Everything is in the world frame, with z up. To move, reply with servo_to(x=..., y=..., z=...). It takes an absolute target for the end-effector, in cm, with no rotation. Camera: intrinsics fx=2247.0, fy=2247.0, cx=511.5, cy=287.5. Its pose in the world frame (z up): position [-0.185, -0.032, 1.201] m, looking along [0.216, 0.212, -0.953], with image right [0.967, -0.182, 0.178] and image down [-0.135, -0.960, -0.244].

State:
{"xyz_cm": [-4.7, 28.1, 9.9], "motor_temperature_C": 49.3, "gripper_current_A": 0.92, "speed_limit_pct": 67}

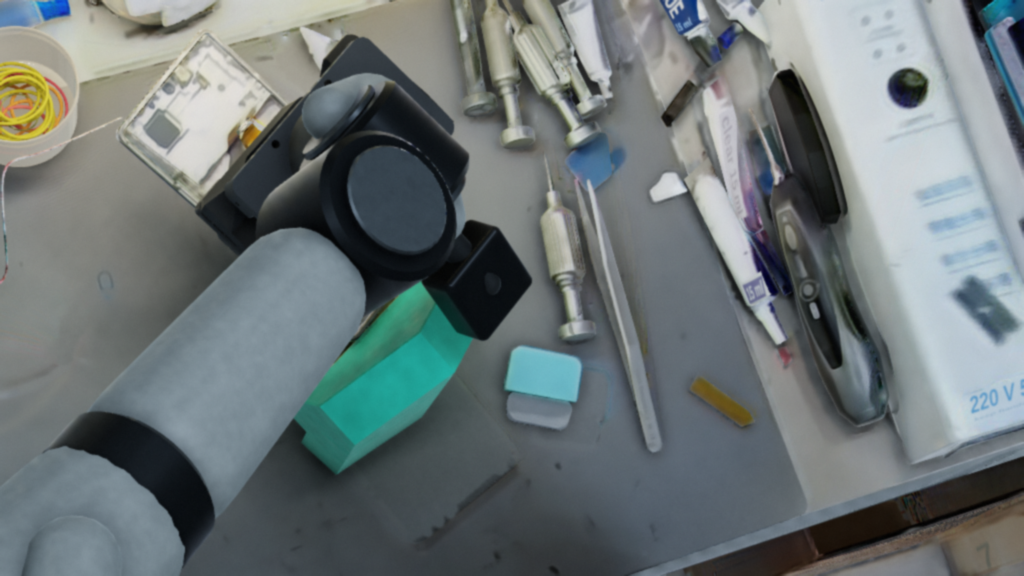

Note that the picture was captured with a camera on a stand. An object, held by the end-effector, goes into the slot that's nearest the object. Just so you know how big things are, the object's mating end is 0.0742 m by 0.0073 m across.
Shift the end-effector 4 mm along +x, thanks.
servo_to(x=-4.3, y=28.1, z=9.9)
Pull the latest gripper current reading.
0.92 A
